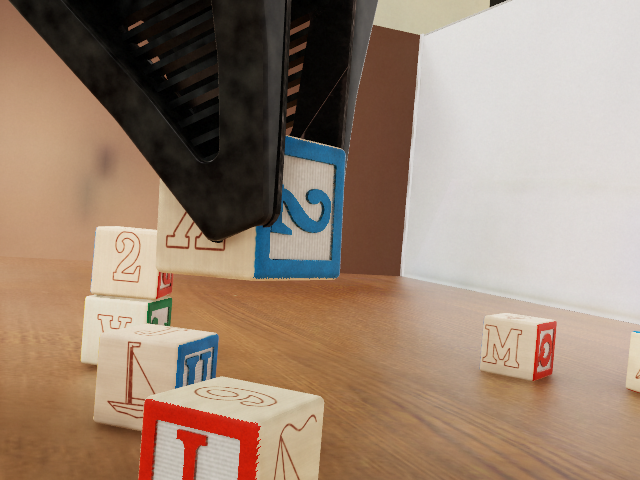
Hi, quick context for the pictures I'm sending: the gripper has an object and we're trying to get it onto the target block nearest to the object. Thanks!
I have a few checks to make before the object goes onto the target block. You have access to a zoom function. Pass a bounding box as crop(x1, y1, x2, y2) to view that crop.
crop(90, 160, 410, 480)
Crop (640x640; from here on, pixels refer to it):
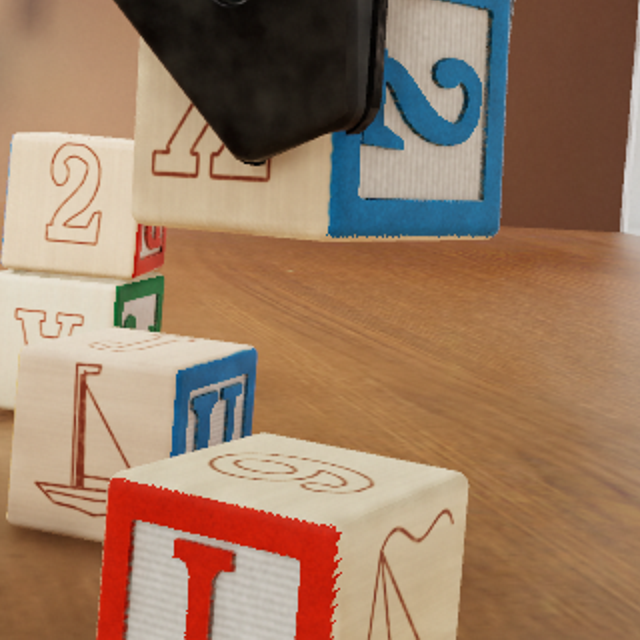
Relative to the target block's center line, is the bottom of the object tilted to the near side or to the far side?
Near side
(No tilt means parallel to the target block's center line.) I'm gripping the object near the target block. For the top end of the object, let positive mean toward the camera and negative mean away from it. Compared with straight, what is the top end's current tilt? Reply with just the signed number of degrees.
-2
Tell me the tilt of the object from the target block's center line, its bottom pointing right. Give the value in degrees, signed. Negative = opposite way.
2
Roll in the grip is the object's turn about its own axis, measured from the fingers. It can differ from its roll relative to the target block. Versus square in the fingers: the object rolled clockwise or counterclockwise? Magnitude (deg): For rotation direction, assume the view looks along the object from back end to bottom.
12° clockwise
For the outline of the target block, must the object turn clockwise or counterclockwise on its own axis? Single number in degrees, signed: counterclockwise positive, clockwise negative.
11
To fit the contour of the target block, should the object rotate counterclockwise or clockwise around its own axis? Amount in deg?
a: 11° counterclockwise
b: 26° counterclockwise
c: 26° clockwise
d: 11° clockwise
a
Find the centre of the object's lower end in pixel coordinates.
(317, 232)
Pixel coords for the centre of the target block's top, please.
(296, 471)
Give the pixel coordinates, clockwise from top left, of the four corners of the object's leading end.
(123, 224), (310, 224), (504, 240), (327, 242)
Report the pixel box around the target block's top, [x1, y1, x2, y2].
[103, 428, 473, 525]
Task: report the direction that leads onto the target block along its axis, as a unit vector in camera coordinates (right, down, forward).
[-0.08, 1.00, 0.02]
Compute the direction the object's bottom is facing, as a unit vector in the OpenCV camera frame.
[-0.05, 1.00, -0.01]
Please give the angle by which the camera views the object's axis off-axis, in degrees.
87
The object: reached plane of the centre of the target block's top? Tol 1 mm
No
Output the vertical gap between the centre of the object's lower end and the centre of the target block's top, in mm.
27
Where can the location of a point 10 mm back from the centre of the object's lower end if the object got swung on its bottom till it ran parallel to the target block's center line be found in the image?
(324, 143)
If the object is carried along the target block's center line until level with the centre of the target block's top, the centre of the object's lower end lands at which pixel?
(298, 472)
